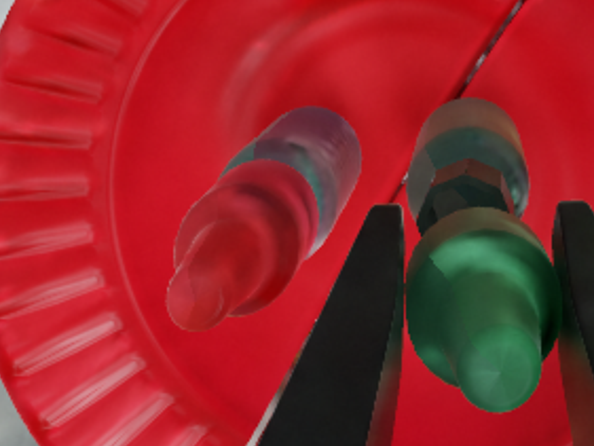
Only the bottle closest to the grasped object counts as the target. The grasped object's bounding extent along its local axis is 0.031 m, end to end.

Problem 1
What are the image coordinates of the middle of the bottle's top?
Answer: (464, 222)
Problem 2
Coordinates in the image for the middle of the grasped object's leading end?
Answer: (477, 278)
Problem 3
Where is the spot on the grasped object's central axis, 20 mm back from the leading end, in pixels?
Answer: (482, 330)
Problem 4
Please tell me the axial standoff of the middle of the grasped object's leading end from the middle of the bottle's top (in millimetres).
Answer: 18.8 mm
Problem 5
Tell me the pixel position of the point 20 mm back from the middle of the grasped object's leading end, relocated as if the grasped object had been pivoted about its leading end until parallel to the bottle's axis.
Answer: (470, 345)
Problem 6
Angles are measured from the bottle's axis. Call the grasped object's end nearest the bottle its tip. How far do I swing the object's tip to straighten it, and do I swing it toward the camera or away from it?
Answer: 5°, toward the camera
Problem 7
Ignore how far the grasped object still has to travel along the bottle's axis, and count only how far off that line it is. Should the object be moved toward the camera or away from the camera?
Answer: toward the camera
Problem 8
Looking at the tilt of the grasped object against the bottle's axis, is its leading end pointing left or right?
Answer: Left
